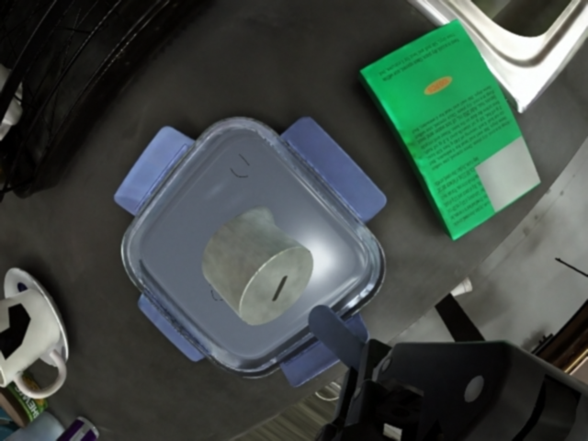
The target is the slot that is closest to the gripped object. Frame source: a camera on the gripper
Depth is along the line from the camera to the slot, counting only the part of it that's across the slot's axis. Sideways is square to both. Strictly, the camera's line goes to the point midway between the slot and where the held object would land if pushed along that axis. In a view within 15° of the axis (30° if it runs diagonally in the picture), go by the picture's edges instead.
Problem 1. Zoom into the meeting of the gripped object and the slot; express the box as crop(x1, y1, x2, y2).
crop(240, 250, 360, 370)
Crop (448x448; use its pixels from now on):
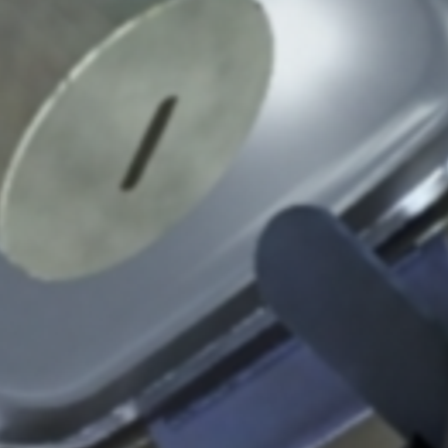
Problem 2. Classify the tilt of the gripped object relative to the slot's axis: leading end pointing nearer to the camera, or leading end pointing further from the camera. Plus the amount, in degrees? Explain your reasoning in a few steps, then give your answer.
If it were straight, the gripped object would be seen about 68° from end-on
It's seen about 63° from end-on
Its rear end leans 68 - 63 = 5° nearer to the camera, so its leading end points further from the camera
Answer: further, 5°
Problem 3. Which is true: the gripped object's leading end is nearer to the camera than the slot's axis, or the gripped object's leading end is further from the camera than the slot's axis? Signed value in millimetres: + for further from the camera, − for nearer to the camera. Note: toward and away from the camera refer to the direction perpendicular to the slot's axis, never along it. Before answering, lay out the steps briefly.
Leading end at (267, 228), slot at (148, 144)
Gap along the axis ≈ 25.2 mm
Pushed straight in, it lands at (151, 129)
Its miss has a component of 7.9 px nearer to the camera
Scale that way ≈ 3.18 px/mm
Offset = 7.9 / 3.18 = 2.5 mm
Answer: -2.5
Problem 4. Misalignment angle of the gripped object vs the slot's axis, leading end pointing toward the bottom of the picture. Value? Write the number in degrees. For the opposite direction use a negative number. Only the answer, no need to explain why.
-3
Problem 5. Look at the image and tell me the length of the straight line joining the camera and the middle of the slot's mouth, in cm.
17.7 cm
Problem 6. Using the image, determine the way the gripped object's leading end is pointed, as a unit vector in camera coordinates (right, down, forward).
[-0.61, -0.45, 0.65]
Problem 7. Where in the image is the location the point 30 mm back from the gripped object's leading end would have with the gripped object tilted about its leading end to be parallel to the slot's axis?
(424, 359)
